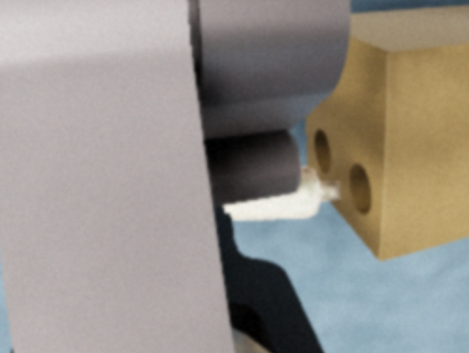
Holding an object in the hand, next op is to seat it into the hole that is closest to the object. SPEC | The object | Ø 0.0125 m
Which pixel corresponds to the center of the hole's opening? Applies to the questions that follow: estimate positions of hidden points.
x=360, y=189
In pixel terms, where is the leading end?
x=339, y=190
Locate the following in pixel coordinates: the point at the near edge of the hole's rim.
x=370, y=187
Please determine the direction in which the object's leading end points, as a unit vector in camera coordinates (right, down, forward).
[1.00, -0.04, -0.07]
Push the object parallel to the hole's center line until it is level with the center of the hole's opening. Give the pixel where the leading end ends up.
x=363, y=185
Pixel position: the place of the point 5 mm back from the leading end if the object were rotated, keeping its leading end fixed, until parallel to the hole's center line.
x=320, y=194
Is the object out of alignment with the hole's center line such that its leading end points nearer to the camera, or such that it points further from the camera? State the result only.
nearer
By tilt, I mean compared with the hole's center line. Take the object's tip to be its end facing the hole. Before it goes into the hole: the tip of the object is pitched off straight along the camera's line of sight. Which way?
Toward the lens
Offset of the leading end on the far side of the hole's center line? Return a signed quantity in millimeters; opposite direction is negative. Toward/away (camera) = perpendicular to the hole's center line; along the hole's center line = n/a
-2.6
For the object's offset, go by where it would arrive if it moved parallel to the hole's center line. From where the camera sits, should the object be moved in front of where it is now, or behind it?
behind
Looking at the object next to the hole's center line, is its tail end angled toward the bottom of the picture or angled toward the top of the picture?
up
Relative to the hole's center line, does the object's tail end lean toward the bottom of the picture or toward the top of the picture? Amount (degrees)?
up, 7.9°
